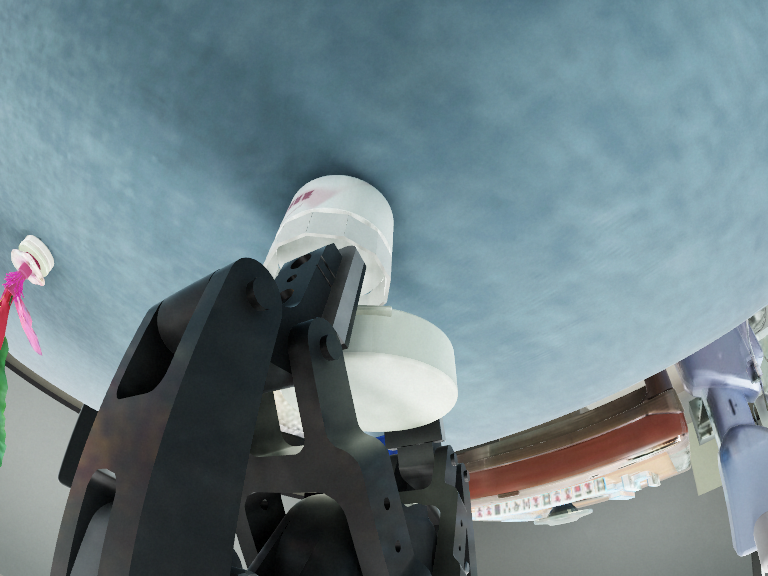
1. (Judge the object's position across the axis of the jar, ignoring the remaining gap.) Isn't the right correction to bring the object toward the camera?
No

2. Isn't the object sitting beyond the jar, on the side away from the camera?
No

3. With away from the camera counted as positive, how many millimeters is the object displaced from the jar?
-5 mm

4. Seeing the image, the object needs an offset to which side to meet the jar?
The left
